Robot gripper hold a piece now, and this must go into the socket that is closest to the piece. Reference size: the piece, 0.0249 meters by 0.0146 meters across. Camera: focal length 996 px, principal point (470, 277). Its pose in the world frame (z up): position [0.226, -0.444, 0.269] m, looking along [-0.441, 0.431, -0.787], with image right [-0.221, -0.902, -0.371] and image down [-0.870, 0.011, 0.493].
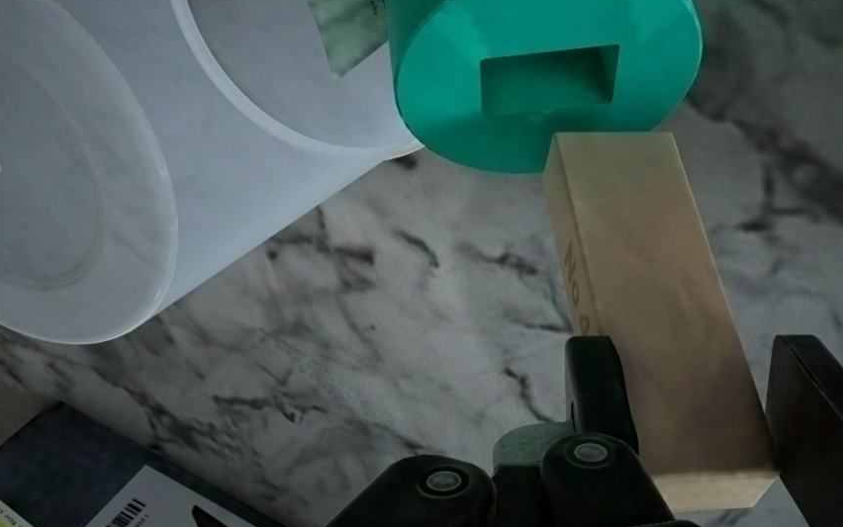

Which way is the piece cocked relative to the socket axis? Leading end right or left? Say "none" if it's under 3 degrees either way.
none

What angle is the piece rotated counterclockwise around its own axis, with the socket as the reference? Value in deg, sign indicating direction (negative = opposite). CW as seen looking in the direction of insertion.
-9

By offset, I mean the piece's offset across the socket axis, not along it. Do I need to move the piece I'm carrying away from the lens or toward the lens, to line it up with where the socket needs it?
I need to move it toward the lens.
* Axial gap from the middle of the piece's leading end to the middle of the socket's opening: 12.2 mm

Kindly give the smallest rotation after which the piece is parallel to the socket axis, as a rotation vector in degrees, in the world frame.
[-1, -5, -3]
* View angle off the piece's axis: 49 degrees

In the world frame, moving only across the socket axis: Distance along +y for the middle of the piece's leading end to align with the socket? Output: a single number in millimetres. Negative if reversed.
5.4
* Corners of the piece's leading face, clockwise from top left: (553, 130), (672, 129), (654, 178), (540, 180)
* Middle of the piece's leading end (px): (605, 155)
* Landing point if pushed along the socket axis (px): (594, 110)
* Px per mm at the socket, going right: 5.0
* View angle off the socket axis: 49 degrees

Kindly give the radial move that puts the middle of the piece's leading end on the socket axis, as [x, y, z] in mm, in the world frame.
[10.1, 5.4, 9.3]

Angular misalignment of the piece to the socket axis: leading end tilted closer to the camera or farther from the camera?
Farther

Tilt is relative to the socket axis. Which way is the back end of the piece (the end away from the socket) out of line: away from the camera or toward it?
Toward it
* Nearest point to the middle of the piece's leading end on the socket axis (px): (558, 128)

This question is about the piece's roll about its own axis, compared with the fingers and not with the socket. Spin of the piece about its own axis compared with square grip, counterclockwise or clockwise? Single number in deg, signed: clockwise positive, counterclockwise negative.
7

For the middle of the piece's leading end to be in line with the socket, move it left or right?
Left

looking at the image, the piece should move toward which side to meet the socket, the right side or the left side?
the left side
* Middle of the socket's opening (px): (548, 81)

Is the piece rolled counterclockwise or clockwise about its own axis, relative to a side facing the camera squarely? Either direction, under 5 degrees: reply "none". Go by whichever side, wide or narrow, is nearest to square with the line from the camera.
Clockwise
